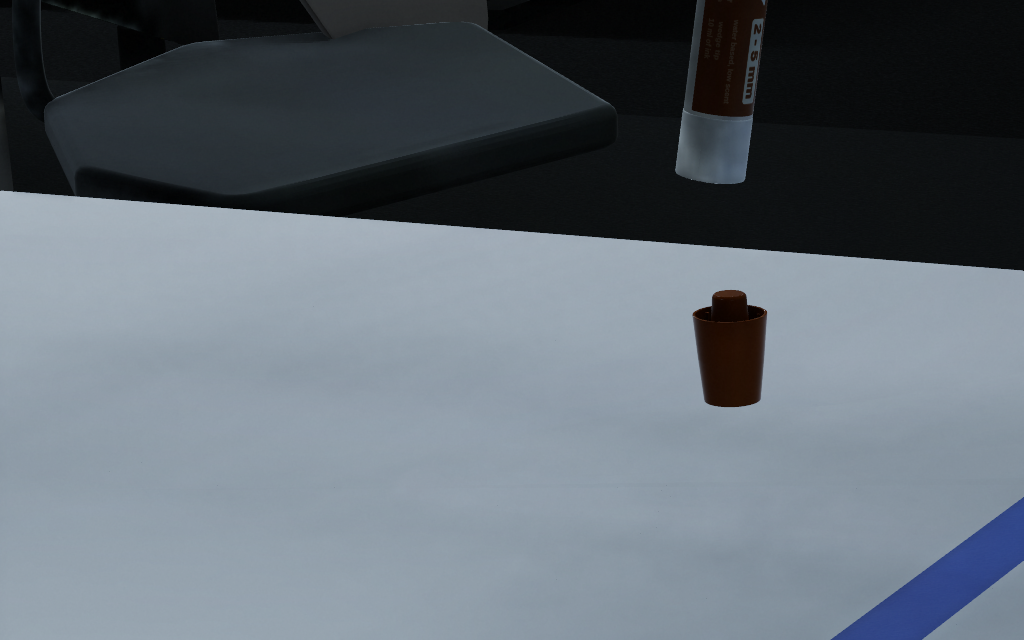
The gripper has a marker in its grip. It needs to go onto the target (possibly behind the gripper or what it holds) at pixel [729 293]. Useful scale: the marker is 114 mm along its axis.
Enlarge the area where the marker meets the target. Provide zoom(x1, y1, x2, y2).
zoom(550, 0, 920, 370)
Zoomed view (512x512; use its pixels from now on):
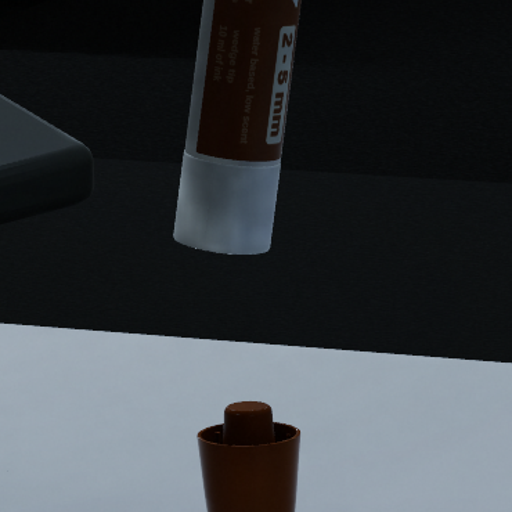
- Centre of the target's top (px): (247, 405)
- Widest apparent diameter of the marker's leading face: 97 px
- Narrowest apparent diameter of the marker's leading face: 20 px
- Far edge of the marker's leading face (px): (221, 233)
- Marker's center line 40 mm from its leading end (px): (248, 28)
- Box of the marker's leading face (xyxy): [173, 232, 269, 255]
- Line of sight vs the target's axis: 76 degrees
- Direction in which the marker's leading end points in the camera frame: [-0.11, 0.96, 0.24]
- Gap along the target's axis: 31 mm
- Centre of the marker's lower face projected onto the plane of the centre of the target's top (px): (226, 411)
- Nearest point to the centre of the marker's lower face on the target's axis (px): (242, 239)
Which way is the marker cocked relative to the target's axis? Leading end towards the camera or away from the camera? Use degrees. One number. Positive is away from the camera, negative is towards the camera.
-1
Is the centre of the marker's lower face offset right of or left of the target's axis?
Left
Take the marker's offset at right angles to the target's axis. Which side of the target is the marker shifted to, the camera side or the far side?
The camera side, 3 mm.
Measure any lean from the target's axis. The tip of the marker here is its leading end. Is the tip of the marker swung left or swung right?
It's swung left.
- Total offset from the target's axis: 5 mm
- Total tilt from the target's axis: 9 degrees
